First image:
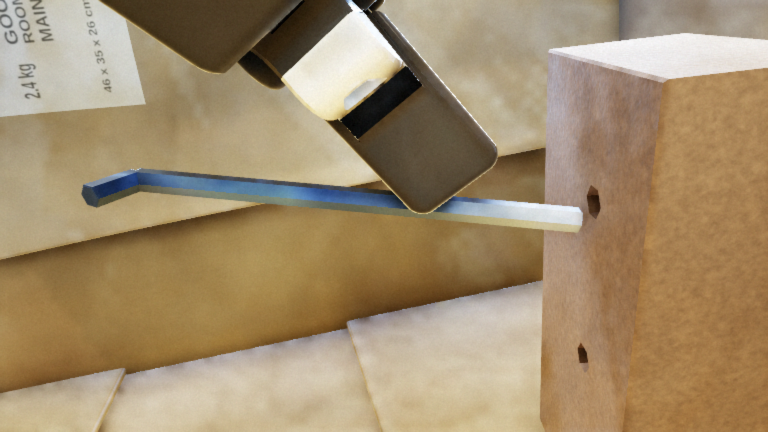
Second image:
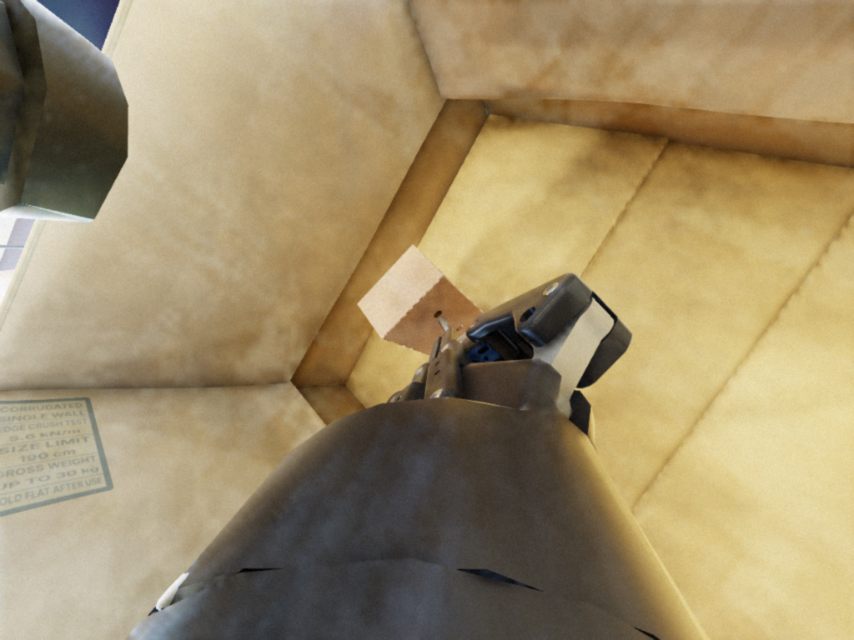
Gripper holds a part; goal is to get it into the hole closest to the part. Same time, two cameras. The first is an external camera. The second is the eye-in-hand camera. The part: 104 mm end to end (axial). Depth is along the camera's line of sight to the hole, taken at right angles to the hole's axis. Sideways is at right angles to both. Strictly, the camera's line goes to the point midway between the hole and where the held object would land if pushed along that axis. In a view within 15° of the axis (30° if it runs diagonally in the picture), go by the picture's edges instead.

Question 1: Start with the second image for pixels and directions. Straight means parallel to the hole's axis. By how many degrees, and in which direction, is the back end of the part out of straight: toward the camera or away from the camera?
8°, toward the camera
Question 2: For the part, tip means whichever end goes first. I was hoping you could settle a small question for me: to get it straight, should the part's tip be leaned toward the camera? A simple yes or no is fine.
Yes
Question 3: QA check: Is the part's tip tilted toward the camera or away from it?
The tip is tilted 8° away from the camera.
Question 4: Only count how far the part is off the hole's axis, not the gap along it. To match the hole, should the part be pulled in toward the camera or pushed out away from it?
Pulled in
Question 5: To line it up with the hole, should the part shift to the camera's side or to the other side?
the camera's side
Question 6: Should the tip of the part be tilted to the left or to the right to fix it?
The tip should be tilted to the left.
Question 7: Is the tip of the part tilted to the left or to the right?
The tip is tilted to the right.
